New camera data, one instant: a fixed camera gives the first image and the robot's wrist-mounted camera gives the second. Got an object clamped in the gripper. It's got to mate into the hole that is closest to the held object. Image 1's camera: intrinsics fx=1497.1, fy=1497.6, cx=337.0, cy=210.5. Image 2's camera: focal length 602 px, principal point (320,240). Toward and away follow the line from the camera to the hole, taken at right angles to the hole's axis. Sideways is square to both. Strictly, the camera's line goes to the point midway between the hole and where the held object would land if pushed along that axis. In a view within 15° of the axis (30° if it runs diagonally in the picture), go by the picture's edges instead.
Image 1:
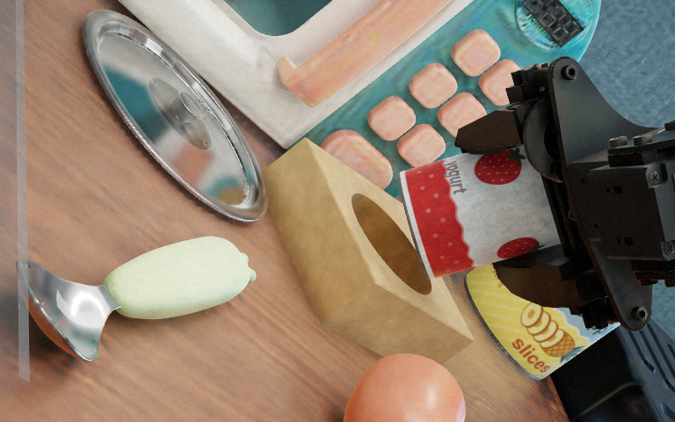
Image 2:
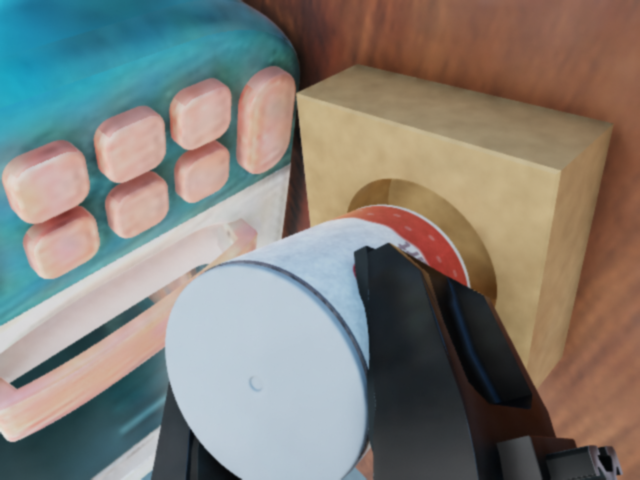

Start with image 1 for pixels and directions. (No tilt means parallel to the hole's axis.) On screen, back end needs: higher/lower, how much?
Higher, 21°
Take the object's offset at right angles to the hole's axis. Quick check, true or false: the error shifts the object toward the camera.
True
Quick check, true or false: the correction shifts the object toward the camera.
False
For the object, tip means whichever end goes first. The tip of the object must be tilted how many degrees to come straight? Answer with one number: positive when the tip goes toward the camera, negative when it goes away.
-10°
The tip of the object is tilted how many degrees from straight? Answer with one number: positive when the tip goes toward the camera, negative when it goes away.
+10°
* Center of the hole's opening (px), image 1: (392,243)
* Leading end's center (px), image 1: (413,226)
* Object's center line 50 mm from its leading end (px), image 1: (536,191)
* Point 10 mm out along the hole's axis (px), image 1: (411,228)
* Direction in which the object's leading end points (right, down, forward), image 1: [-0.95, 0.27, 0.12]
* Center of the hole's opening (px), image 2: (414,261)
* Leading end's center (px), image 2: (389,286)
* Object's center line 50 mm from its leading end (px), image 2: (285,362)
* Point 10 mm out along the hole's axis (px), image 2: (392,280)
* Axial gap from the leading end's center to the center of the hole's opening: 11 mm
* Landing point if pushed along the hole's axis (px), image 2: (415,264)
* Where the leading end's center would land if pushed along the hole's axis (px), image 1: (390,243)
